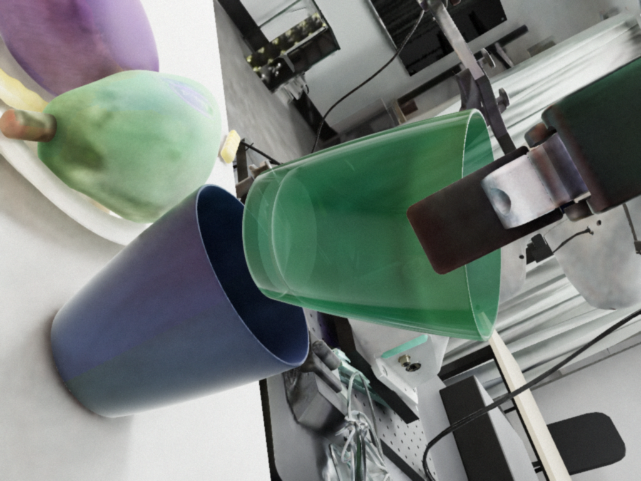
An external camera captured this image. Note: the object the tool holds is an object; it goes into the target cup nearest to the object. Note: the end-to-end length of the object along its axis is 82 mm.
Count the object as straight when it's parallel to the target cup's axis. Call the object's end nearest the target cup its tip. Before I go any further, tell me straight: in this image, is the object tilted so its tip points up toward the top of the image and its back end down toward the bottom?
Yes
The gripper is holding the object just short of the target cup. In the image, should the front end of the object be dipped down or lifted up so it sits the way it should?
down
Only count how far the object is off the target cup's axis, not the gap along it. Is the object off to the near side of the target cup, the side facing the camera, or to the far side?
far
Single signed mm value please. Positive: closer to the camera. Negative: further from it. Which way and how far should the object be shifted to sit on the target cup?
7.1
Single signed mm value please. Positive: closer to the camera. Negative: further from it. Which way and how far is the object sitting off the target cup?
-7.1
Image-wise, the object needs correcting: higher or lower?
Lower
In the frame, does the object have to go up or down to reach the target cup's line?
It has to go down in the frame.
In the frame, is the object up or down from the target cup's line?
It's up from the line in the frame.
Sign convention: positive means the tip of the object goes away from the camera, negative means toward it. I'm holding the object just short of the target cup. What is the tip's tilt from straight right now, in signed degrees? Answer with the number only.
12
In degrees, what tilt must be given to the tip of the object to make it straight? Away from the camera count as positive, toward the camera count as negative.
-12°
